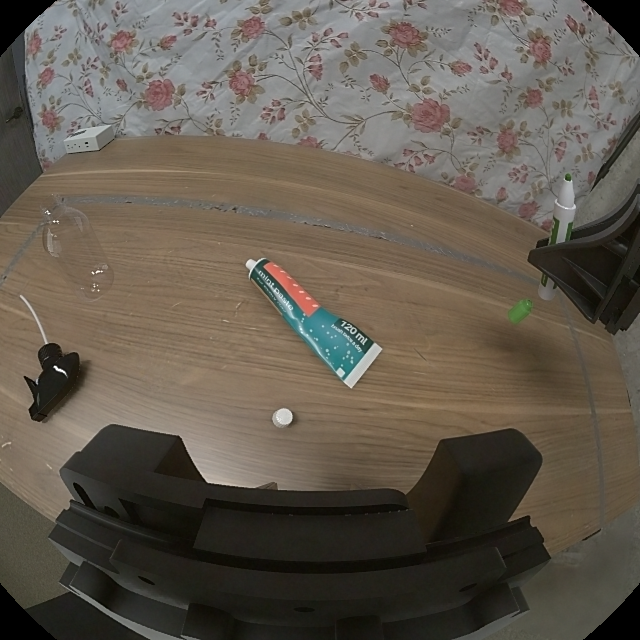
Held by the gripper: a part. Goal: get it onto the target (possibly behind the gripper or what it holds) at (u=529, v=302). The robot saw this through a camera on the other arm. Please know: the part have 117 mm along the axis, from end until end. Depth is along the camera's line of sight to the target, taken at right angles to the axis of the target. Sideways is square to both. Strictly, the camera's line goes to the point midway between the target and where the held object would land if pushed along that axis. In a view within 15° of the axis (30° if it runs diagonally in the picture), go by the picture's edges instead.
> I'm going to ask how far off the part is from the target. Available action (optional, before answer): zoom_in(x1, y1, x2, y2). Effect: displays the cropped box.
zoom_in(500, 240, 600, 340)
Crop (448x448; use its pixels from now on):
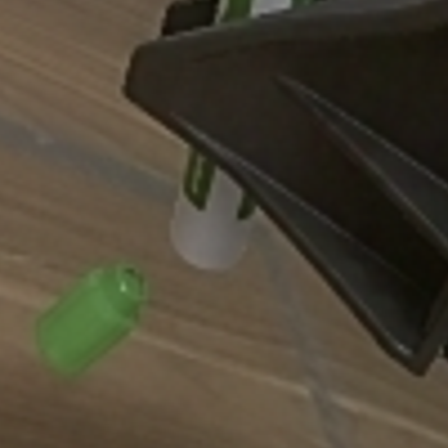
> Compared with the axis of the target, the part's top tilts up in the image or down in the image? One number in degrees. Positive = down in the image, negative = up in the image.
-24
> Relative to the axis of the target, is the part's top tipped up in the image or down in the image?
Up
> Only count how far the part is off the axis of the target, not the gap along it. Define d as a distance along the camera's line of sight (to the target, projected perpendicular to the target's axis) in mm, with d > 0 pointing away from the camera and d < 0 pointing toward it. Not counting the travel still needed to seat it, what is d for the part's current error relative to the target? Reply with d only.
-3.8
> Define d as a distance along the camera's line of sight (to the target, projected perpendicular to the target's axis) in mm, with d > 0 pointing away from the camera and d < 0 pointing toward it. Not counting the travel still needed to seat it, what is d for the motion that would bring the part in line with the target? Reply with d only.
3.8
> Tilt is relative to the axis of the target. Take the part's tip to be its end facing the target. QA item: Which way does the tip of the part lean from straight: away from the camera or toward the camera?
The tip leans 19° away from the camera.
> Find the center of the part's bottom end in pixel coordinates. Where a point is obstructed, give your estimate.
[206, 243]
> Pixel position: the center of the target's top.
[133, 281]
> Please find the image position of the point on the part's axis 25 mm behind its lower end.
[231, 149]
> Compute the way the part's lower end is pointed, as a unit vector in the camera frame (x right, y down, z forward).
[0.31, 0.67, 0.68]
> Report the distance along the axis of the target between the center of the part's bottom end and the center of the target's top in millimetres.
22.6 mm
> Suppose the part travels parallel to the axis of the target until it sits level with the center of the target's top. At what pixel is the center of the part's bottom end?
[139, 302]
